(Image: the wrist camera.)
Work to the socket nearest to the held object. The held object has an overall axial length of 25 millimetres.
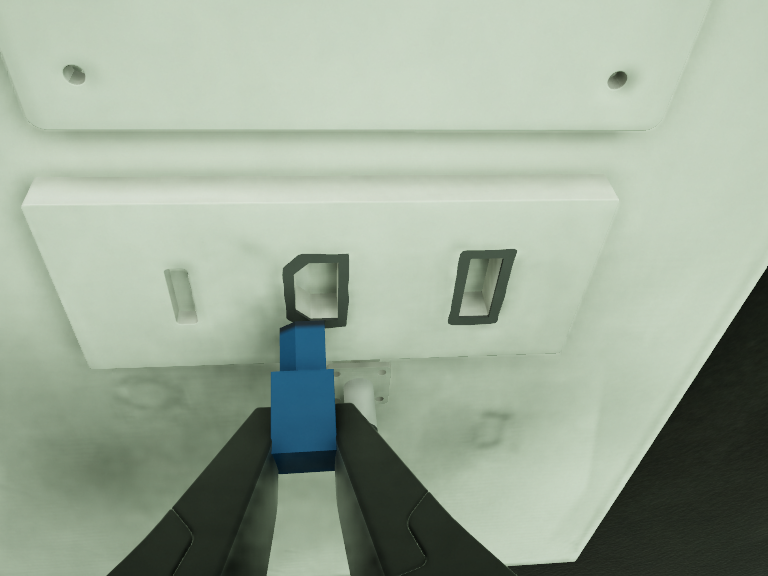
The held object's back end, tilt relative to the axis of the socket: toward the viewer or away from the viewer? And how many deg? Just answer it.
Away, 19°

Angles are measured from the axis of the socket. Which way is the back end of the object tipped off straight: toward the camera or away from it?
The back end is tipped away from the camera.

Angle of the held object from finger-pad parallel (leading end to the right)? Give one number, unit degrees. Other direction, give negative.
0

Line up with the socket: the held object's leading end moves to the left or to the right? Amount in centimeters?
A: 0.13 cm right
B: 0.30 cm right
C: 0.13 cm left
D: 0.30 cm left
B

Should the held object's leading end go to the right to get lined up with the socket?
Yes

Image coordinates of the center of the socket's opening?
(316, 293)

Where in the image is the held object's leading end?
(303, 337)

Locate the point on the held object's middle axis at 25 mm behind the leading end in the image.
(305, 461)

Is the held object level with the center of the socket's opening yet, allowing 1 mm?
No

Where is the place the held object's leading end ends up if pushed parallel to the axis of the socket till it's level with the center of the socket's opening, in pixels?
(302, 292)

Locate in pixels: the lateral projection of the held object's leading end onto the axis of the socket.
(317, 337)
